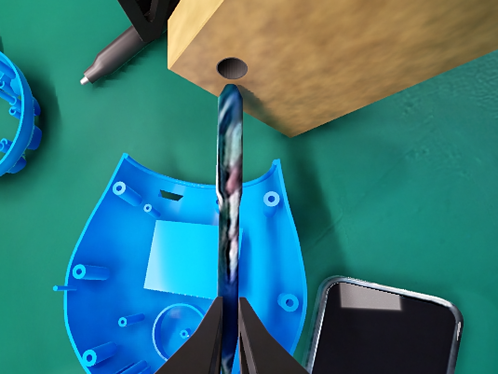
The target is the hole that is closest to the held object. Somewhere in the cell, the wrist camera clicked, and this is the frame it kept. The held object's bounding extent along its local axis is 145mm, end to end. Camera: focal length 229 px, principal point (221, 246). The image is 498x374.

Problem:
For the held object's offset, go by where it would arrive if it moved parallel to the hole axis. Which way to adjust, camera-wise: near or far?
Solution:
Near.

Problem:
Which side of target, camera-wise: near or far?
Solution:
Far.

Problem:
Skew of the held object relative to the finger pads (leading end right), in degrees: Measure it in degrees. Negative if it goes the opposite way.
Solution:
0

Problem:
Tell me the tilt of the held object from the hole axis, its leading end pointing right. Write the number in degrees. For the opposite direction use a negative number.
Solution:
+1

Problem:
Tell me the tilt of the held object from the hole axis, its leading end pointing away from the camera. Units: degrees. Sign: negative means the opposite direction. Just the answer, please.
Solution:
-3
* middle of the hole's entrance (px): (231, 69)
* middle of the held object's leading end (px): (231, 86)
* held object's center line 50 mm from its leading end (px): (229, 191)
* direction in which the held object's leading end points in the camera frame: [0.01, -1.00, -0.04]
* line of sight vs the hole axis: 51°
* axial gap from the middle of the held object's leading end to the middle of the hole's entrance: 1.9 mm
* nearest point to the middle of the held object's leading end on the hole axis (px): (232, 73)
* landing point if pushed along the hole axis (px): (231, 82)
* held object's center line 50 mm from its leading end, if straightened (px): (231, 190)
